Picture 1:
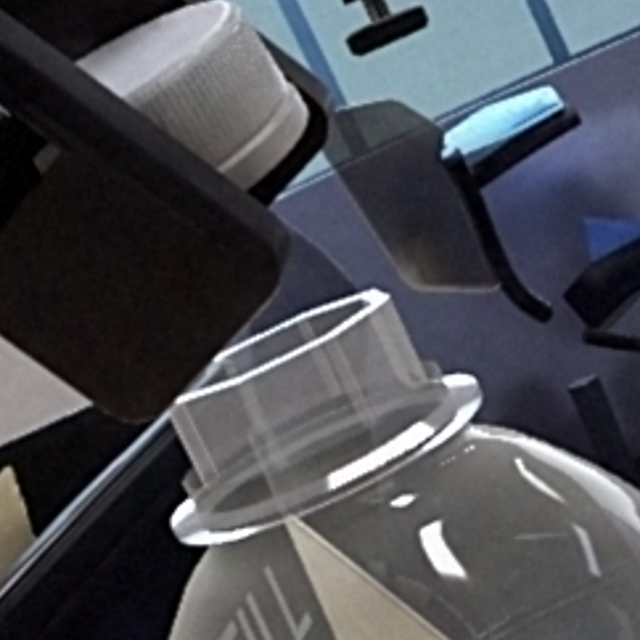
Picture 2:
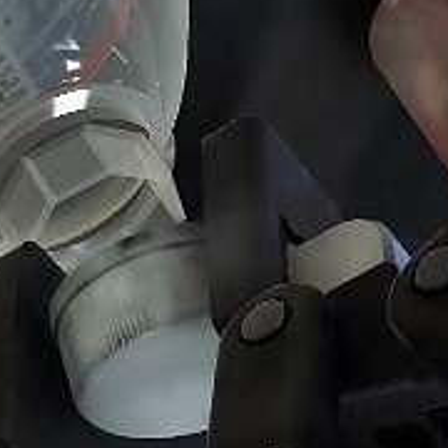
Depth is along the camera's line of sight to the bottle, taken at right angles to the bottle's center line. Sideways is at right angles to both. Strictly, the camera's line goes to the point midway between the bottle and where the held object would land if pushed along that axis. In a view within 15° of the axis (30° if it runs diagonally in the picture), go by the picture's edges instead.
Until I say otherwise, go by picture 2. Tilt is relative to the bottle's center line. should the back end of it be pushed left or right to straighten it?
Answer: right
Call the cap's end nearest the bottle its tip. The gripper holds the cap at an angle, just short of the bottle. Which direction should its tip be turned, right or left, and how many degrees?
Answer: Left, 15 degrees
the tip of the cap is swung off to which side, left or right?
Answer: right
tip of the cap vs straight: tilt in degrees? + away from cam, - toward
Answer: -5°
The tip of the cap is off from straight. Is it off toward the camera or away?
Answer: toward
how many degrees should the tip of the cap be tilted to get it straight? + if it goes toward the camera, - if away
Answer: -5°
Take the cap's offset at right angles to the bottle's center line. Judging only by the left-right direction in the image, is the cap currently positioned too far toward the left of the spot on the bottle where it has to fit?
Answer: No
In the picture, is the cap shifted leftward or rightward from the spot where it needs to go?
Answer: It's shifted rightward.
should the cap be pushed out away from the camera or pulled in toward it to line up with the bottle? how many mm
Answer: pushed out away from the camera, 4.4 mm
